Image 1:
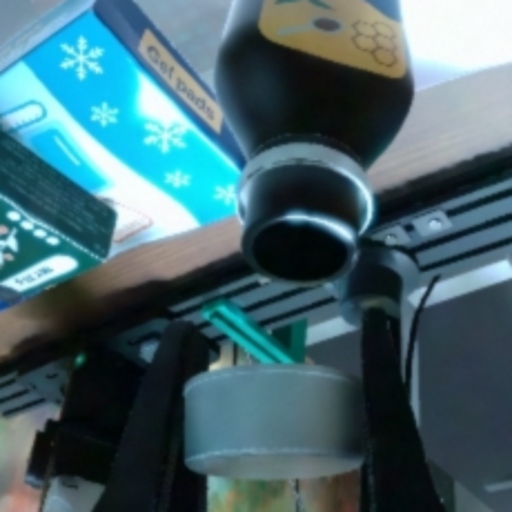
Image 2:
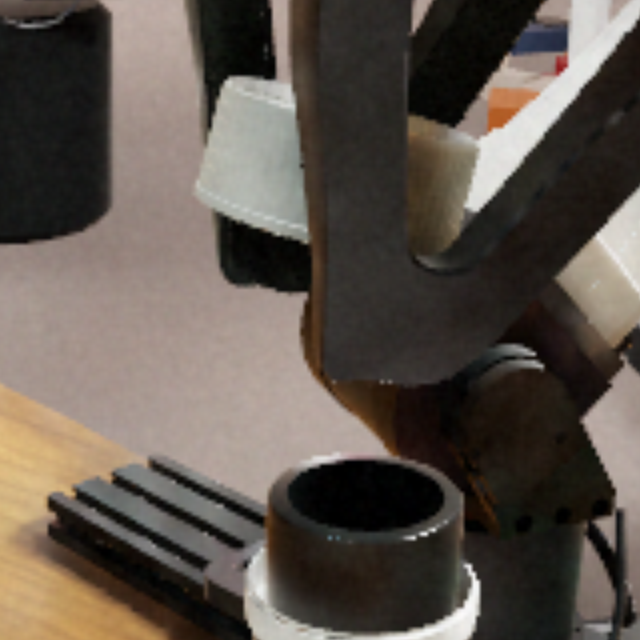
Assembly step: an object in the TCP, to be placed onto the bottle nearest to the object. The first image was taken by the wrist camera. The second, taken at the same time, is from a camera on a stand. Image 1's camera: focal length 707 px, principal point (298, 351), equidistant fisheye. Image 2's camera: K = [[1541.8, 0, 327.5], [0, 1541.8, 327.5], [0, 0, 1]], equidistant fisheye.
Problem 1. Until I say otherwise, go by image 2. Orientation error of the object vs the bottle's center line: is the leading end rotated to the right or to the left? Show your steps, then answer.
Leading end at (324, 224)
10 mm back along its center line: (345, 139)
If it were straight, that would be at (326, 139)
The difference has a component of 18.7 px to the right
At about 8.86 px/mm, that's 18.7 / 8.86 = 2.1 mm
Its rear end leans asin(2.1 / 10) = 12° that way, so its leading end points to the left
=> left
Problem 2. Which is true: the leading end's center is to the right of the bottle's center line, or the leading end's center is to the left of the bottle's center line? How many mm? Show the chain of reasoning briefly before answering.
Leading end at (324, 224), bottle at (365, 493)
Gap along the axis ≈ 36.1 mm
Pushed straight on, it lands at (315, 505)
Its miss has a component of 49.8 px to the left
Scale that way ≈ 8.06 px/mm
Offset = 49.8 / 8.06 = 6.2 mm
=> left, 6.2 mm
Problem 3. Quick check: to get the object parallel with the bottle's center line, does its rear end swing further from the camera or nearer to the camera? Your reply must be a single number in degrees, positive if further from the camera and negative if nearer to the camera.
-8
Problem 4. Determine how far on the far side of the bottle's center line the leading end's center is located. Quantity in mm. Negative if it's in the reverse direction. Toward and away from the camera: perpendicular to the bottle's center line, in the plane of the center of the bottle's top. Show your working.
Image 2: leading end at (324, 224), bottle at (365, 493)
Image 1: leading end at (273, 388), bottle at (299, 252)
Let g be the gap along the axis, d the offset away from image 2's camera, and s the offset to the right in image 2
s ≈ -6.2 mm
In image 2 it looks 30.4 mm out along the axis: 0.89 g + 0.45 d + 0.01 s = 30.4
In image 1 it looks -2.5 mm across the axis (right is positive): 0.98 d - 0.18 s = -2.5
Solving: g = 36.1 mm, d = -3.7 mm
=> -3.7
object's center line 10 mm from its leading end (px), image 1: (274, 446)
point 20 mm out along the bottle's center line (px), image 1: (293, 332)
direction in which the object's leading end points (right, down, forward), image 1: [-0.02, -0.95, 0.31]
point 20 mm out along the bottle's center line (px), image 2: (372, 345)
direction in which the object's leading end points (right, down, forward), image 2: [-0.24, 0.94, 0.22]
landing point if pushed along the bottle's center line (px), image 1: (288, 230)
